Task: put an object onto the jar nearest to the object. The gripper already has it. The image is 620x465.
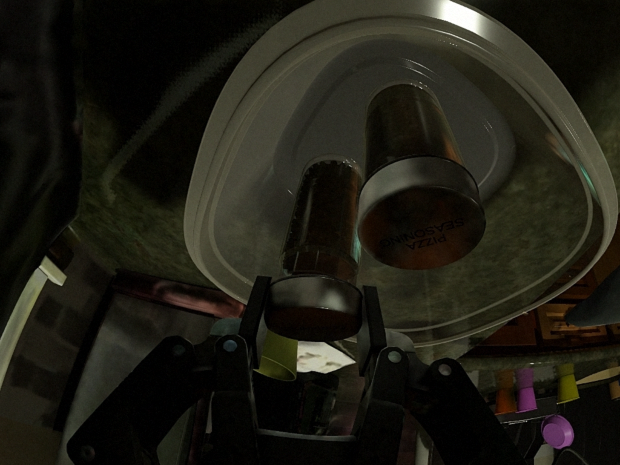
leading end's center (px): (314, 298)
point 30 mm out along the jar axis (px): (304, 351)
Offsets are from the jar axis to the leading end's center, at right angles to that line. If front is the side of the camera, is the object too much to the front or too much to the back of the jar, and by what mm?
Too much to the front, 3.3 mm.
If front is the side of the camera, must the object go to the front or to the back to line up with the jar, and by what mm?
To the back, 3.3 mm.
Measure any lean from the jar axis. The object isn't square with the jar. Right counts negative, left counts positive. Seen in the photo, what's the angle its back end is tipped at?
-5°
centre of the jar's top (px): (315, 291)
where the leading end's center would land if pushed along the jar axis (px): (315, 288)
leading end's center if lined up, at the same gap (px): (313, 301)
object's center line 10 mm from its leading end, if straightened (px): (310, 318)
